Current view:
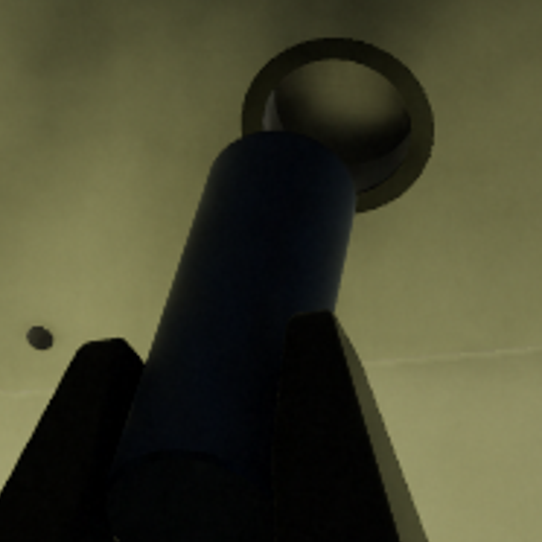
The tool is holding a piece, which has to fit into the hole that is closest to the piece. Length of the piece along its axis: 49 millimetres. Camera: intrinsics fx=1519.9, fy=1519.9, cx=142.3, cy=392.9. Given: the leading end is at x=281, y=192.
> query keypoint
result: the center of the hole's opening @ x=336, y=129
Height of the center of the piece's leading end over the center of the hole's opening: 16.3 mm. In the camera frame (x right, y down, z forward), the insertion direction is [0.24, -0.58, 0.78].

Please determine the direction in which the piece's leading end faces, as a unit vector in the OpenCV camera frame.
[0.22, -0.66, 0.72]
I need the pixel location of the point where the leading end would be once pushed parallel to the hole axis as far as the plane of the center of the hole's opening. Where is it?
x=305, y=125
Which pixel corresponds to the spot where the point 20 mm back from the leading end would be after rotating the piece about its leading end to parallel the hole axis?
x=246, y=289
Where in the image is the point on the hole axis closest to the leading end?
x=314, y=196
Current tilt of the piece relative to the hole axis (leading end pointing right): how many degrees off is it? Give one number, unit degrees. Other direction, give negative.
-3
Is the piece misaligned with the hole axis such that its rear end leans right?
Yes
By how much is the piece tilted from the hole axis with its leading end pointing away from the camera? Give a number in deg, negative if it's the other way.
-6
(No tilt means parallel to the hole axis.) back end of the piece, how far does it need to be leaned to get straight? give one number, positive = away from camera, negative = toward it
-6°
